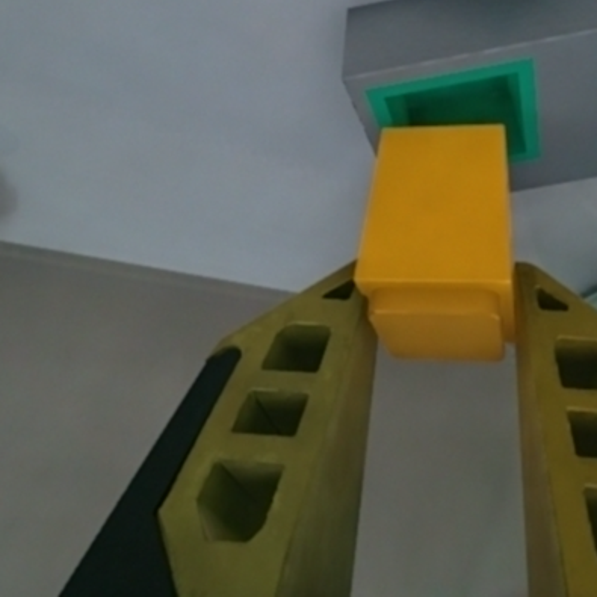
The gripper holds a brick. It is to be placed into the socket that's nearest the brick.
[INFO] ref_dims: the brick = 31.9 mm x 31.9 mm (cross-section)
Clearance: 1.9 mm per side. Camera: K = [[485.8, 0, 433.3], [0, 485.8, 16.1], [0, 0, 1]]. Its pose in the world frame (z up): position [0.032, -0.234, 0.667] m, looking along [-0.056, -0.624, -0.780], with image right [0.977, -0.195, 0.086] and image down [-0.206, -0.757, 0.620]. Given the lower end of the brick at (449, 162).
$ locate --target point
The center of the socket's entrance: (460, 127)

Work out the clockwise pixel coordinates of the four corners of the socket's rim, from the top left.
(383, 97), (518, 71), (526, 152), (411, 173)
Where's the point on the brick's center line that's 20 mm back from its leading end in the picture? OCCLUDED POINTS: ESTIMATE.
(445, 231)
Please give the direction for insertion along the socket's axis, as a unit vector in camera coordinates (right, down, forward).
[-0.09, -0.62, 0.78]
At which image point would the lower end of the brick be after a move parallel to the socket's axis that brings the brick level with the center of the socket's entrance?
(446, 142)
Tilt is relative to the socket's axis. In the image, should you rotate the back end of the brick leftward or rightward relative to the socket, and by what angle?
Rightward, 9°
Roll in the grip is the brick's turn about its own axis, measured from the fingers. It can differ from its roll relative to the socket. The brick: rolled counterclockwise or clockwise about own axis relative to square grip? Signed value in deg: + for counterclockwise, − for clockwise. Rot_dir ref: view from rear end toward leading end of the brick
+5
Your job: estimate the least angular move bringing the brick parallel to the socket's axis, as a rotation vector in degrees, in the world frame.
[2, 9, 0]
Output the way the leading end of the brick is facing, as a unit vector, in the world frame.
[0.15, -0.03, -0.99]
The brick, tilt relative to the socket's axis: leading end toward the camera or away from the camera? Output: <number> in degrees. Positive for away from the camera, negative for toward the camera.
+1
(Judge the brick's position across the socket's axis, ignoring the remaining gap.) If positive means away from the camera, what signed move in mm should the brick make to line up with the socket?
-6.2 mm
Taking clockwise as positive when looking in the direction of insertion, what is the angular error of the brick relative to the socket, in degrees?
2°
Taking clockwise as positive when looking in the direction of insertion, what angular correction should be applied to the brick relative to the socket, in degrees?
-2°
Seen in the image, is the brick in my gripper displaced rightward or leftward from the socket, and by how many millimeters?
Leftward, 4.5 mm
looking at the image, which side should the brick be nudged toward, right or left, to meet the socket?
right
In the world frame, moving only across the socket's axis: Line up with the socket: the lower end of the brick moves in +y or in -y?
+y
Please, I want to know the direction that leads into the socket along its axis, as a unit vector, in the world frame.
[0.00, 0.00, -1.00]
